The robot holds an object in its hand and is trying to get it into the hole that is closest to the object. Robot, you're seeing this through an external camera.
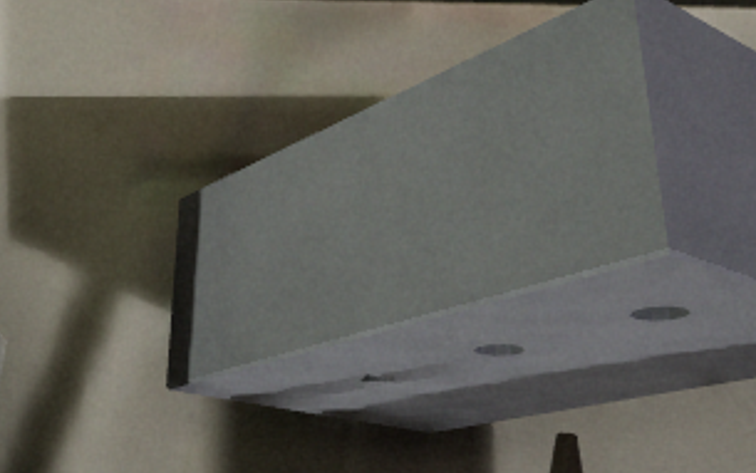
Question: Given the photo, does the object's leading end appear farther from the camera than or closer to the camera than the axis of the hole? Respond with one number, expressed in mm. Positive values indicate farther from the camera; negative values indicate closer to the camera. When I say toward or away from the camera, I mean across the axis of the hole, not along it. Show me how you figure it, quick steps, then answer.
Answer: Leading end at (566, 435), hole at (499, 350)
Gap along the axis ≈ 10.8 mm
Pushed straight in, it lands at (558, 345)
Its miss has a component of 2.7 px closer to the camera
Scale that way ≈ 1.86 px/mm
Offset = 2.7 / 1.86 = 1.5 mm
Answer: -1.5
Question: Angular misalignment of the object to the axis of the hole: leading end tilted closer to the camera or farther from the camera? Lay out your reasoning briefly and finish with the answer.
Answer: If it were straight, the object would be seen about 81° from end-on
It's seen about 73° from end-on
Its rear end leans 81 - 73 = 8° closer to the camera, so its leading end points farther from the camera
Answer: farther
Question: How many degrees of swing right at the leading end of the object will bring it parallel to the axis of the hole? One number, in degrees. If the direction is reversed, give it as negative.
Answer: -6
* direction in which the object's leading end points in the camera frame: [0.13, -0.83, 0.54]
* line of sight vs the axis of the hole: 77°
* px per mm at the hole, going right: 8.0
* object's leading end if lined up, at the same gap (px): (505, 438)
